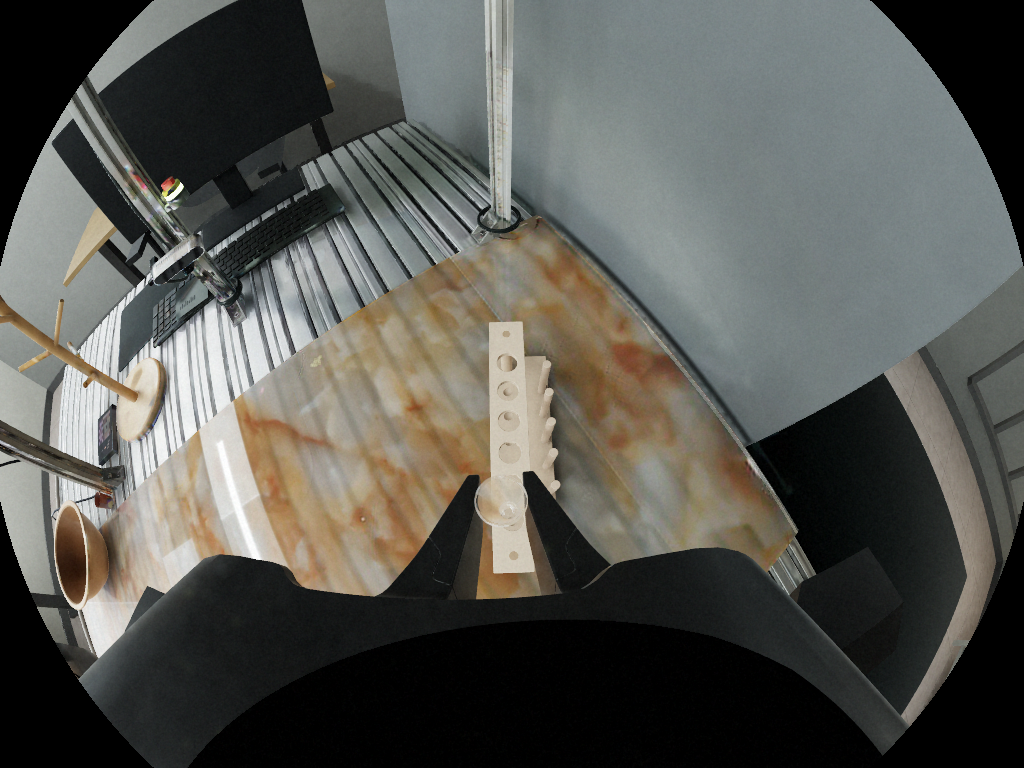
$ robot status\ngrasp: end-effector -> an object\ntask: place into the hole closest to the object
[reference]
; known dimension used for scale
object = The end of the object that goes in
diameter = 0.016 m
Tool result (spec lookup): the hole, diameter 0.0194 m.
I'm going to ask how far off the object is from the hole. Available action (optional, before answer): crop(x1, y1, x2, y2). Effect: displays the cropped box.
crop(460, 470, 560, 570)
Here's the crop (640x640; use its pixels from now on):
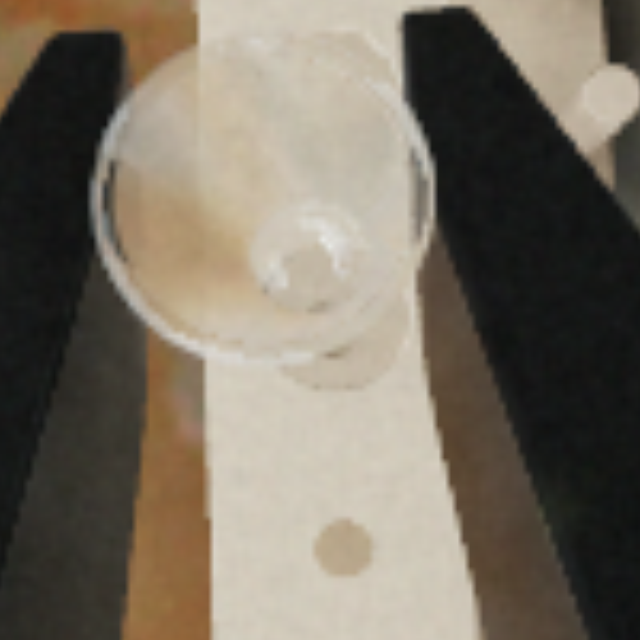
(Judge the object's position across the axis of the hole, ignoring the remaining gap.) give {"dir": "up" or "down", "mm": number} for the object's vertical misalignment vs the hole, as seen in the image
{"dir": "up", "mm": 6}
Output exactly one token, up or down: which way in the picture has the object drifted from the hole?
up
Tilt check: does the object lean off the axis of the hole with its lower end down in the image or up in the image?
up
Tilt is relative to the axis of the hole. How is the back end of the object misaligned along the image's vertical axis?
Tilted down
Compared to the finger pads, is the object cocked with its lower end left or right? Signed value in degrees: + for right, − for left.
0
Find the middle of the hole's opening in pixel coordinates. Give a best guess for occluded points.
[335, 315]
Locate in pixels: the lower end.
[310, 258]
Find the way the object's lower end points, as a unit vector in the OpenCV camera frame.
[0.00, 0.36, 0.93]
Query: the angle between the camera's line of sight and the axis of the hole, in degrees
2
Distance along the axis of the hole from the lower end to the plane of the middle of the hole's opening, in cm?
Unclear from nearly end-on: about 1.3 to 4.4 cm. A look from the side would help.
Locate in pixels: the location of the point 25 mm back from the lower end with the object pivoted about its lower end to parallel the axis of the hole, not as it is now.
[310, 247]
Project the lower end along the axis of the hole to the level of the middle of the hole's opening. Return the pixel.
[311, 266]
